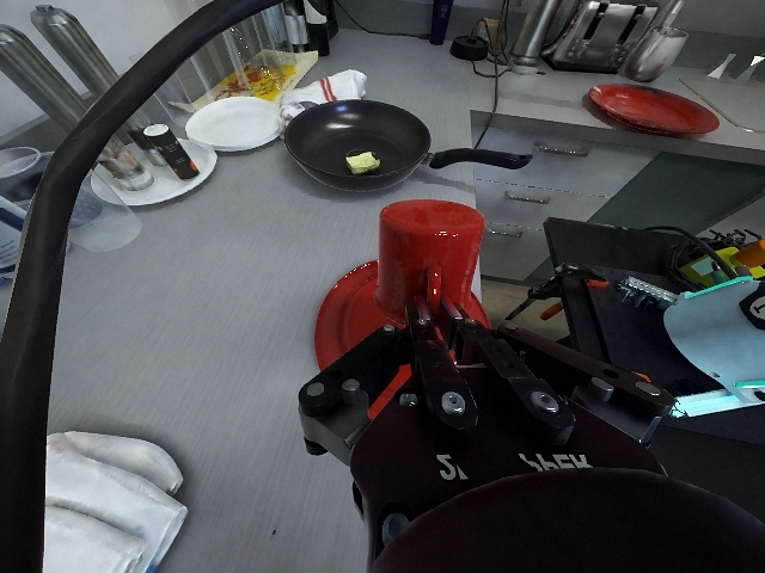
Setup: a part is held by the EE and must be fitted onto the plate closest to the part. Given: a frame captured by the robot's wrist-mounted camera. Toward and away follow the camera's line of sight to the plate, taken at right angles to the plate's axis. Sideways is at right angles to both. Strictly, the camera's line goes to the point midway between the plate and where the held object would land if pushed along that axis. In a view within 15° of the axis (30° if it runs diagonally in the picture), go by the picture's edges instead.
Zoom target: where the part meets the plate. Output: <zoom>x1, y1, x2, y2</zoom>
<zoom>260, 140, 600, 480</zoom>
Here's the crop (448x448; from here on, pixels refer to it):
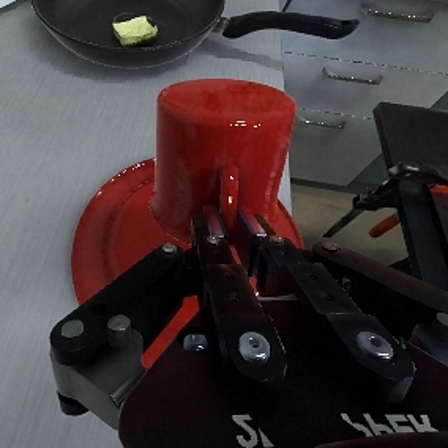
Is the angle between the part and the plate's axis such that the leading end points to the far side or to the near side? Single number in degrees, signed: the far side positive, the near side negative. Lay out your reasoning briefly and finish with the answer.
Leading end at (212, 206)
50 mm back along its center line: (219, 143)
If it were straight, that would be at (227, 166)
The difference has a component of 24.0 px to the far side
At about 1.27 px/mm, that's 24.0 / 1.27 = 18.9 mm
Its back end leans asin(18.9 / 50) = 22° that way, so its leading end points to the near side
Answer: -22
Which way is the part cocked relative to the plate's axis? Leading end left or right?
right
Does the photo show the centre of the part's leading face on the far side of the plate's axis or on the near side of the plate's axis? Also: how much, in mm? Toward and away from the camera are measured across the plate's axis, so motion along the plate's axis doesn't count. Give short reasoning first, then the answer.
Leading end at (212, 206), plate at (192, 241)
Gap along the axis ≈ 104.8 mm
Pushed straight on, it lands at (193, 253)
Its miss has a component of 10.6 px to the near side
Scale that way ≈ 0.9 px/mm
Offset = 10.6 / 0.9 = 11.8 mm
Answer: near side, 11.8 mm
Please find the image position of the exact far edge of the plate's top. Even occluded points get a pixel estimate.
(212, 188)
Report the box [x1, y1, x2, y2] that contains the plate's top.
[124, 184, 259, 313]
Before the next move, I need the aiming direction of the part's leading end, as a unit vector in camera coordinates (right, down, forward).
[0.00, 0.82, 0.57]
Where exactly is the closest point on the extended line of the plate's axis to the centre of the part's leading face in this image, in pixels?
(210, 191)
